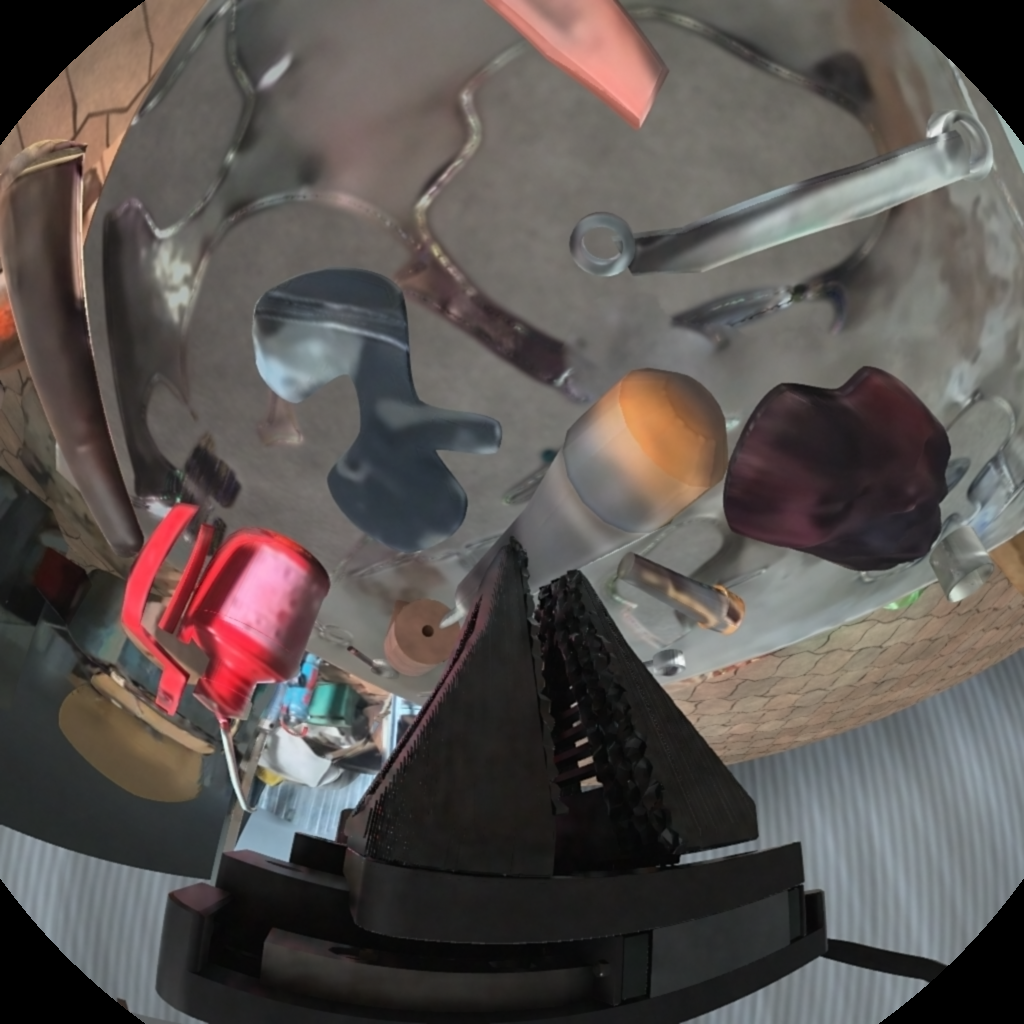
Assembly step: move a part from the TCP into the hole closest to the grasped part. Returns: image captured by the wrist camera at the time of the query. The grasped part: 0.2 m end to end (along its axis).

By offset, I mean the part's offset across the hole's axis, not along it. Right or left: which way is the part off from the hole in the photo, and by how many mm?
Right, 4 mm
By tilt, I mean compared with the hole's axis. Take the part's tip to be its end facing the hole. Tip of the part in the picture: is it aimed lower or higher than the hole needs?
higher
